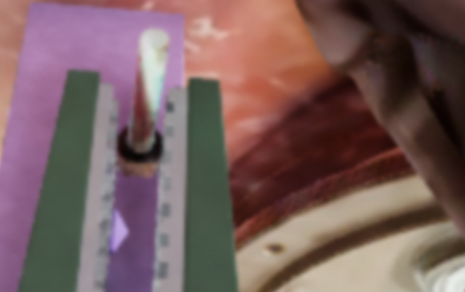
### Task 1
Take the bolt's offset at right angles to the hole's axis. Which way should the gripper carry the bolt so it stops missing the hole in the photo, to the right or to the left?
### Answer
It should carry it to the left.
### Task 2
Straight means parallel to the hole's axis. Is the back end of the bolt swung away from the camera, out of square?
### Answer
Yes
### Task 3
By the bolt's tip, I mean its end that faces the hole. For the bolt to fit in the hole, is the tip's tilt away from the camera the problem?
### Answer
No
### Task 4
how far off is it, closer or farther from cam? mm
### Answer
farther, 2.5 mm
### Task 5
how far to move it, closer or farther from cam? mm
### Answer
closer, 2.5 mm
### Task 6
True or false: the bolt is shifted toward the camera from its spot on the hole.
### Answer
False
